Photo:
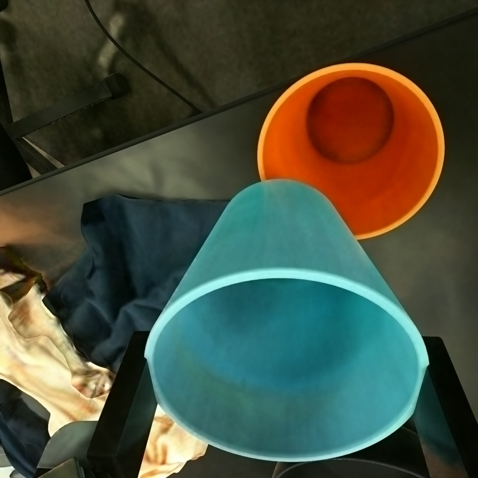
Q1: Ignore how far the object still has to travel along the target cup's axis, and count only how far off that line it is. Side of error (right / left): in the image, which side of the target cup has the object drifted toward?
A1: Left
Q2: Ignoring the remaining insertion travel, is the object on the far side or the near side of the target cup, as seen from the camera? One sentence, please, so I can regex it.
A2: It is on the far side.
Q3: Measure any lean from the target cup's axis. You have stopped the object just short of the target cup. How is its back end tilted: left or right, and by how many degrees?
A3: Right, 11°
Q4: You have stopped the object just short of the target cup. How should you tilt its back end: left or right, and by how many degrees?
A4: Left, 11°
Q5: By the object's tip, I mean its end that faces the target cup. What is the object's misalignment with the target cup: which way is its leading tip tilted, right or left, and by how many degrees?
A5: Left, 11 degrees
